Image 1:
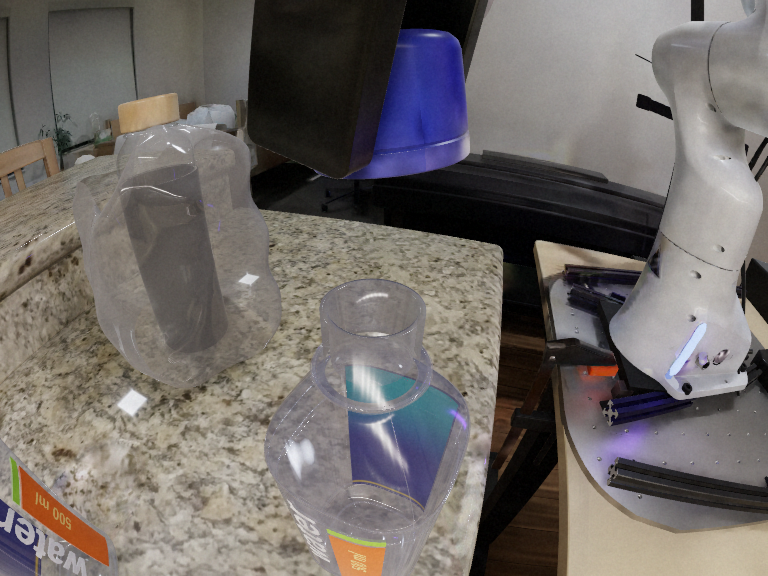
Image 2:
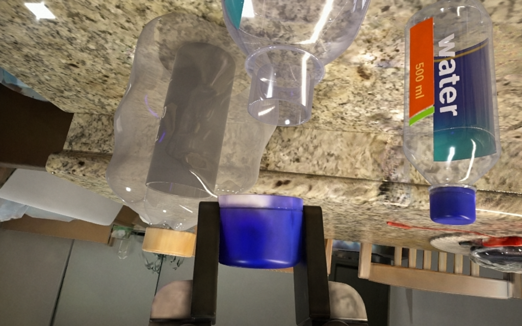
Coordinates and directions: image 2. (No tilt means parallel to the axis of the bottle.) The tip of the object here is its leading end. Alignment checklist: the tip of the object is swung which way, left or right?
left

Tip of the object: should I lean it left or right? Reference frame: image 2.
Right.

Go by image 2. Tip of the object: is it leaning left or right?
Left.

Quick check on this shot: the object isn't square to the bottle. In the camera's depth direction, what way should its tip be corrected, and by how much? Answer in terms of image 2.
Away from the camera, 7.3°

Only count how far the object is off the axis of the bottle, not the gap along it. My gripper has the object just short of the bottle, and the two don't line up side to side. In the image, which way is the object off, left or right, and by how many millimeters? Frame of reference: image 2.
Left, 2.9 mm

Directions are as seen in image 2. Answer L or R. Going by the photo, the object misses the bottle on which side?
L

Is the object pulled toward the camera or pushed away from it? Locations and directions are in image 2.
pulled
